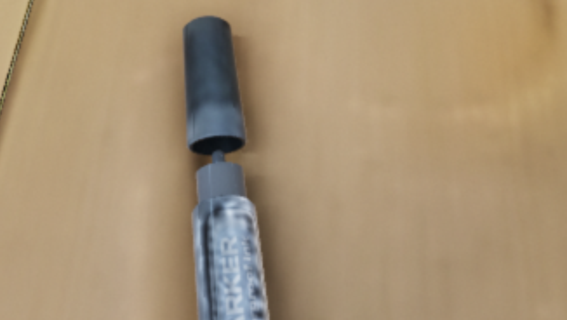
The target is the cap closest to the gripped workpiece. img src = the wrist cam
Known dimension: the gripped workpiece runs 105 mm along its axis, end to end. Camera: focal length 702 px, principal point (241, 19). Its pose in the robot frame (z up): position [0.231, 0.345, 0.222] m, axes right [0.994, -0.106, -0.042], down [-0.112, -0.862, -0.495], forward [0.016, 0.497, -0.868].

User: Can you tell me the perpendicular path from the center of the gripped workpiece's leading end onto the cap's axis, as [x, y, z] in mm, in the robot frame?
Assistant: [0.0, 0.0, -0.6]

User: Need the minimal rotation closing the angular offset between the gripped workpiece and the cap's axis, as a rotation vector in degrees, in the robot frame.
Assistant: [6, 0, 0]

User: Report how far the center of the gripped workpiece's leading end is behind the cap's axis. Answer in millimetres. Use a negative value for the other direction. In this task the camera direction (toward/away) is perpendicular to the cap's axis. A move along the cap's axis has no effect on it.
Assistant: -0.6
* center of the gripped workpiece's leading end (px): (217, 150)
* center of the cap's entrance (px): (217, 145)
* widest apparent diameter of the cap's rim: 51 px
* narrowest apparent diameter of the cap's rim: 18 px
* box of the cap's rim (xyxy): [192, 136, 242, 154]
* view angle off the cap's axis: 70.1°
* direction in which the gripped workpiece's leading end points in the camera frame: [-0.10, -0.80, 0.59]
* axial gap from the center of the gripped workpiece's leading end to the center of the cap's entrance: 1.9 mm
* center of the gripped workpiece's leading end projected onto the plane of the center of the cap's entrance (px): (217, 145)
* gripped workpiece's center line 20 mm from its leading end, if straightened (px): (223, 214)
